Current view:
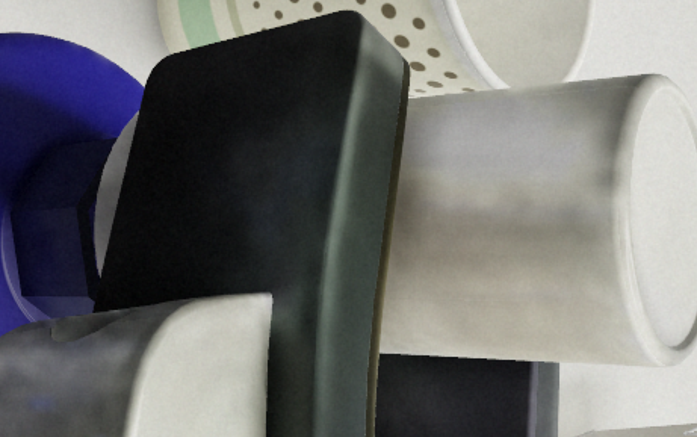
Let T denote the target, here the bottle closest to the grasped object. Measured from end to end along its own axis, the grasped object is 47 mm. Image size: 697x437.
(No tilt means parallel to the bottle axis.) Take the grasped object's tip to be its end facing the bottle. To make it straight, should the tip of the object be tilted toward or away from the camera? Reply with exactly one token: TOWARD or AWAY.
AWAY
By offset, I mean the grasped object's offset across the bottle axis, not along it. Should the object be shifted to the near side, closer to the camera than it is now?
No
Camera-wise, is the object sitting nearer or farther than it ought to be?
nearer
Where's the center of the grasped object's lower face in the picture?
(203, 230)
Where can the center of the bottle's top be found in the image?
(165, 234)
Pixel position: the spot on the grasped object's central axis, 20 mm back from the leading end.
(368, 226)
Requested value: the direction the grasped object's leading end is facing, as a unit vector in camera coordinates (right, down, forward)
[-0.81, 0.06, 0.59]
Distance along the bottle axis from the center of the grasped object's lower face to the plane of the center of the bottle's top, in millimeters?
8.3 mm
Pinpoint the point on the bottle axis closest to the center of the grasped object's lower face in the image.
(218, 231)
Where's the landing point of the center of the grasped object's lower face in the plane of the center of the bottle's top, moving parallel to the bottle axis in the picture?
(150, 233)
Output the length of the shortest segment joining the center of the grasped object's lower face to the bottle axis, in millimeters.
2.1 mm
